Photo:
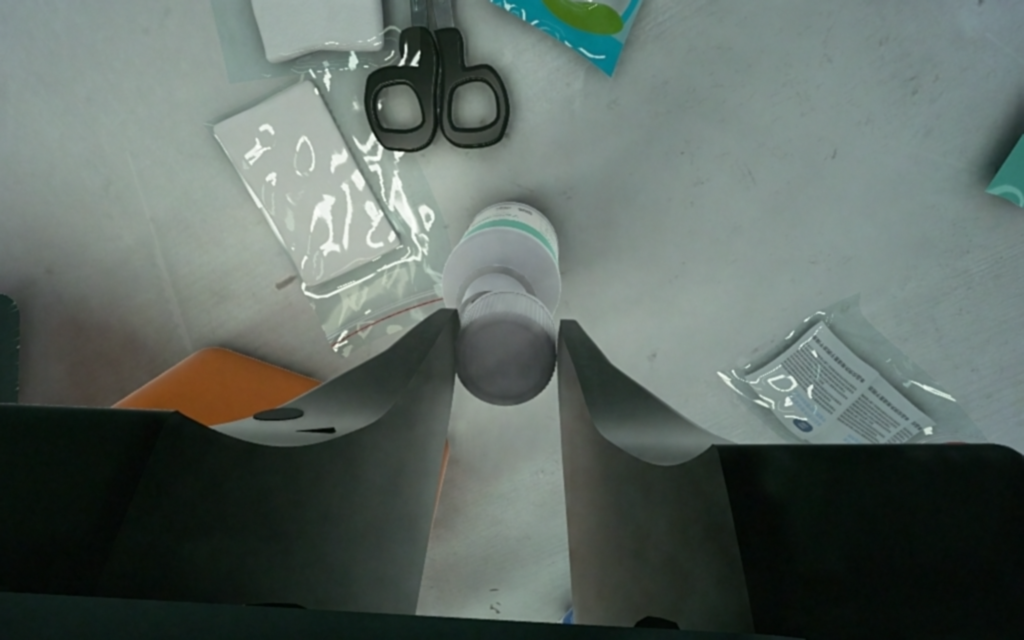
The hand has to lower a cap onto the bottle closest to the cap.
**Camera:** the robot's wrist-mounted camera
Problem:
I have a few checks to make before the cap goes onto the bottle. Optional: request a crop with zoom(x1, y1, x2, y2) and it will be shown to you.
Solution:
zoom(400, 190, 600, 390)
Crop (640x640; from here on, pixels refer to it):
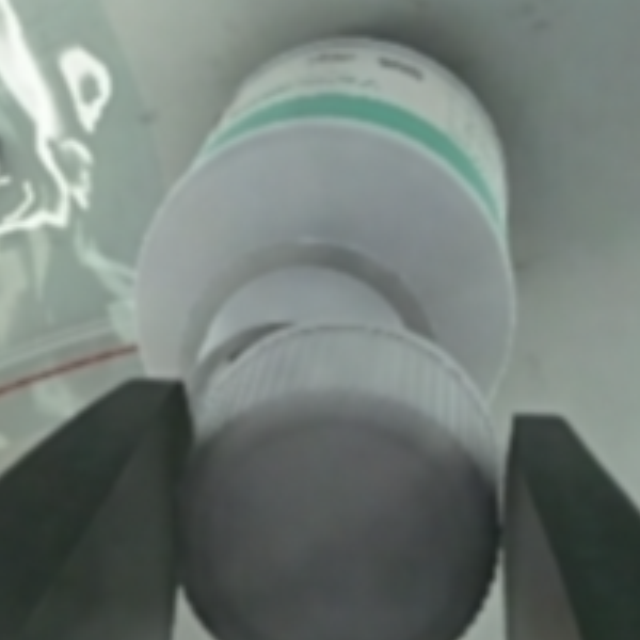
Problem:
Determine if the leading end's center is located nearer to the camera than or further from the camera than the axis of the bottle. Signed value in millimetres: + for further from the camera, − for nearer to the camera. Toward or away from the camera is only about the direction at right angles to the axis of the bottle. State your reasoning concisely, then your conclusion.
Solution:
Leading end at (345, 463), bottle at (292, 431)
Gap along the axis ≈ 12.4 mm
Pushed straight on, it lands at (354, 413)
Its miss has a component of 30.0 px nearer to the camera
Scale that way ≈ 9.35 px/mm
Offset = 30.0 / 9.35 = 3.2 mm
Answer: -3.2
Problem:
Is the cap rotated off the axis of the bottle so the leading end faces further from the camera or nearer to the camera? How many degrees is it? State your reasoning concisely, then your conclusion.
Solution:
If it were straight, the cap would be seen about 23° from end-on
It's seen about 20° from end-on
Its back end leans 23 - 20 = 3° nearer to the camera, so its leading end points further from the camera
Answer: 3° further
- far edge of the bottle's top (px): (271, 533)
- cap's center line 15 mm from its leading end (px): (337, 524)
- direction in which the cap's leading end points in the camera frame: [0.04, -0.32, 0.95]
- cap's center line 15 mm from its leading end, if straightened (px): (333, 533)
